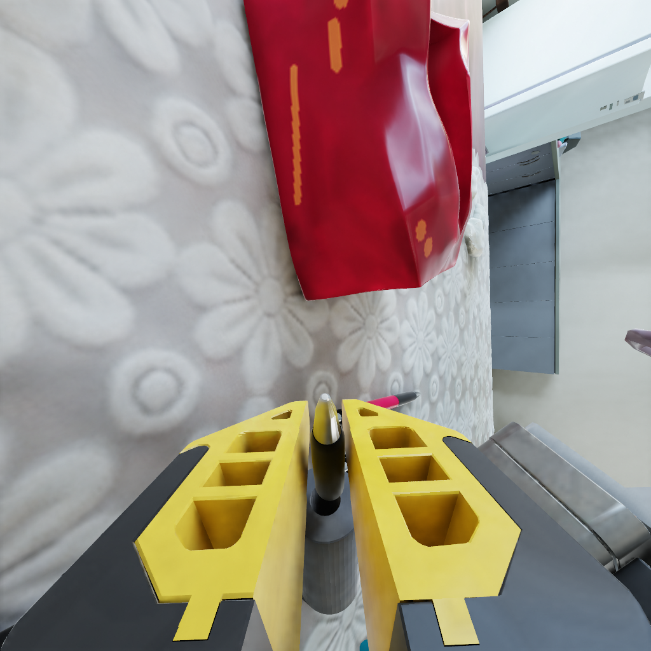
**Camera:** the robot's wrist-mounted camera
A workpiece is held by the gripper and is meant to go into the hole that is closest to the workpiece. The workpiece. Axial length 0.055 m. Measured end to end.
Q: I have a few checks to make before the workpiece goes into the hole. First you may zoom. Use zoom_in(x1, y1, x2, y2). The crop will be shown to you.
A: zoom_in(230, 340, 430, 540)
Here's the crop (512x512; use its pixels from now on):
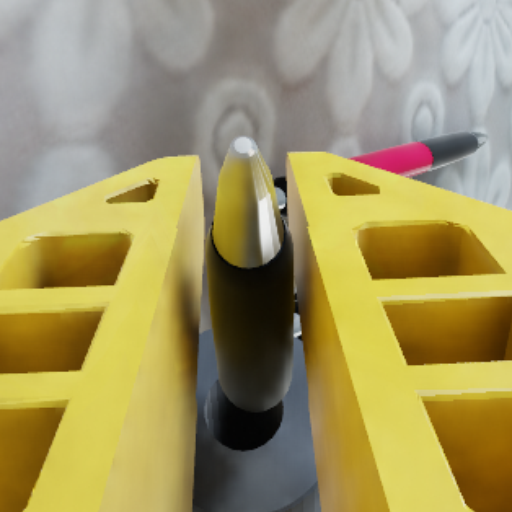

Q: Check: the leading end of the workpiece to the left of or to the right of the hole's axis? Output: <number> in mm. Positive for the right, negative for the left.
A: 1.9

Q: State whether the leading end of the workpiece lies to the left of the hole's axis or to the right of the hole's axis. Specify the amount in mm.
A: right, 1.9 mm

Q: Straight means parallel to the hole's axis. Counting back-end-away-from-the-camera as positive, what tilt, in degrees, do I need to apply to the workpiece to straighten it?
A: 15.6 degrees

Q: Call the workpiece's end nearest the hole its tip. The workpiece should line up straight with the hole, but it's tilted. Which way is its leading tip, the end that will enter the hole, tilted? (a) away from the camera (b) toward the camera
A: a
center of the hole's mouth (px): [242, 408]
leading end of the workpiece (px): [254, 369]
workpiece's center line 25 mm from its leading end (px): [250, 292]
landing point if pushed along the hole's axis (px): [256, 409]
